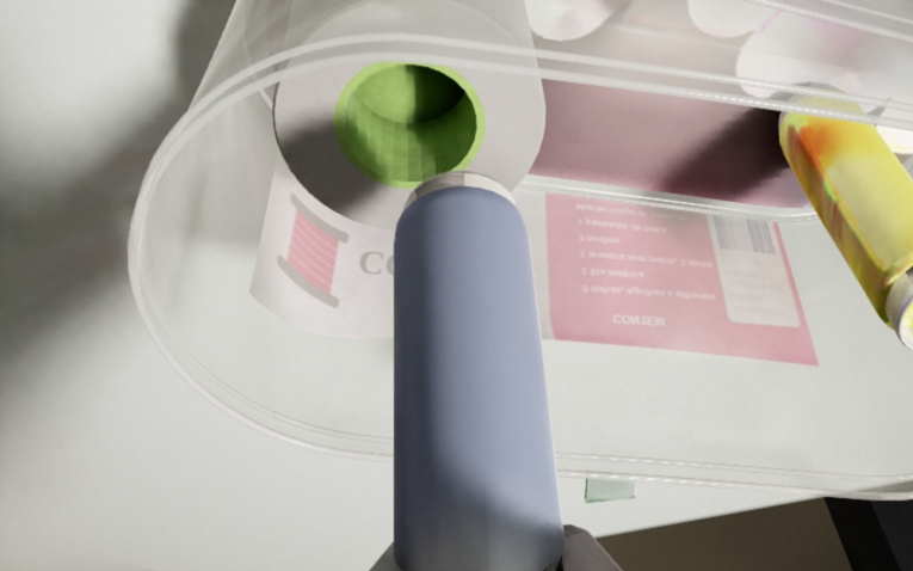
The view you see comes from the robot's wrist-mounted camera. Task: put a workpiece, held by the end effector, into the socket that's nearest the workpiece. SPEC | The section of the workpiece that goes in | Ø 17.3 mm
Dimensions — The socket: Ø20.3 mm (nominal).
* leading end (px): (459, 211)
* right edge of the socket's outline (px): (478, 123)
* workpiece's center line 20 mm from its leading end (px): (470, 334)
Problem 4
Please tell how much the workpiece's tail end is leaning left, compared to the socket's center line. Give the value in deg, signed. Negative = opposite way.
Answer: -1
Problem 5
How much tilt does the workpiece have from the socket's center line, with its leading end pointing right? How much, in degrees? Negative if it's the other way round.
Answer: -1
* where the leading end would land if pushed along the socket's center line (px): (452, 108)
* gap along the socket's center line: 25.4 mm
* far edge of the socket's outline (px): (413, 182)
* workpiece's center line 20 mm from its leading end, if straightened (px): (466, 317)
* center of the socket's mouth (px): (410, 125)
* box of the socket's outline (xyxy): [343, 64, 476, 181]
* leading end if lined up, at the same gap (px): (410, 229)
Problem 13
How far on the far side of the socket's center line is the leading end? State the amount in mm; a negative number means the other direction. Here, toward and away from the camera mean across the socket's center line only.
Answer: -2.7
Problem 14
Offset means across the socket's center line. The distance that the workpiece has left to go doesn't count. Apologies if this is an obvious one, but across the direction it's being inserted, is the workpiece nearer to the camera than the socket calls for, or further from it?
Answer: nearer
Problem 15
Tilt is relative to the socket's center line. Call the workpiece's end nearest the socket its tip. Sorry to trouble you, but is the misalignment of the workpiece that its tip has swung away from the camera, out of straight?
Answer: No
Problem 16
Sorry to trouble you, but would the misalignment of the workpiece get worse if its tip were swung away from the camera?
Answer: No
